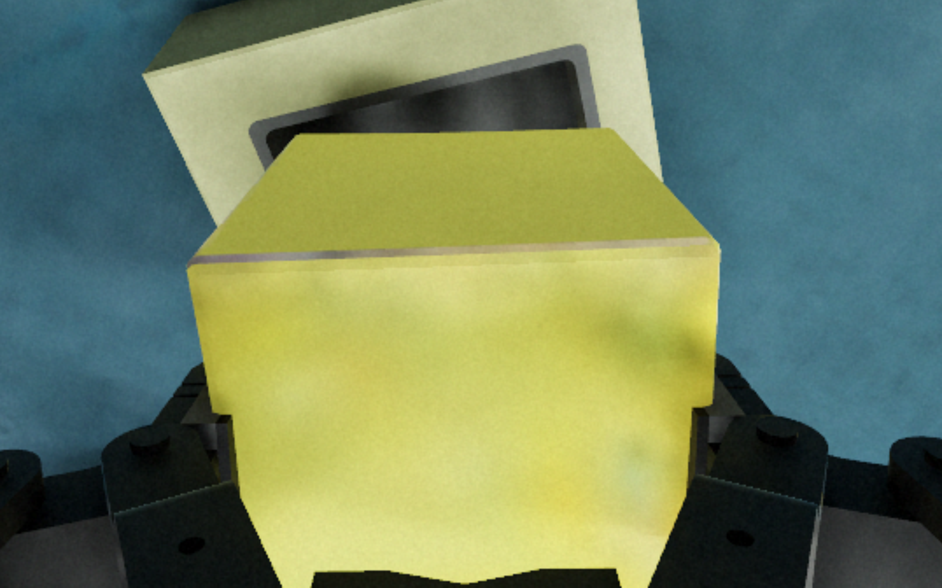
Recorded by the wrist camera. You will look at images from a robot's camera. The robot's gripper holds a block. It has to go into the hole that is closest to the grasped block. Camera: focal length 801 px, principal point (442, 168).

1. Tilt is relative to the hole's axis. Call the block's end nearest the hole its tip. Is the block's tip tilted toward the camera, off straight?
No.
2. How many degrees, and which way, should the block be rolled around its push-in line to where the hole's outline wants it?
13.0° counterclockwise.
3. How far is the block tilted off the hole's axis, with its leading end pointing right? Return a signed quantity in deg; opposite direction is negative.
0.9
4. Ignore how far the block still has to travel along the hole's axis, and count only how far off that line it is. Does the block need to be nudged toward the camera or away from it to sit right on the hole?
Toward it
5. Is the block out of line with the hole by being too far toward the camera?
No
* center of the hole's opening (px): (453, 222)
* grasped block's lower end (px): (457, 276)
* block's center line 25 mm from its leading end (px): (458, 326)
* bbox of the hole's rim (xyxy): [262, 54, 620, 356]
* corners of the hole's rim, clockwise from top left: (262, 132), (573, 54), (620, 299), (358, 356)
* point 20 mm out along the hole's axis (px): (457, 271)
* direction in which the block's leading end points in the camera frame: [0.01, -0.27, 0.96]
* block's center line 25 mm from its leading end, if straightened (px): (461, 353)
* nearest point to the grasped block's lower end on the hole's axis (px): (456, 266)
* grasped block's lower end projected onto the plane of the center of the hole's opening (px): (454, 232)
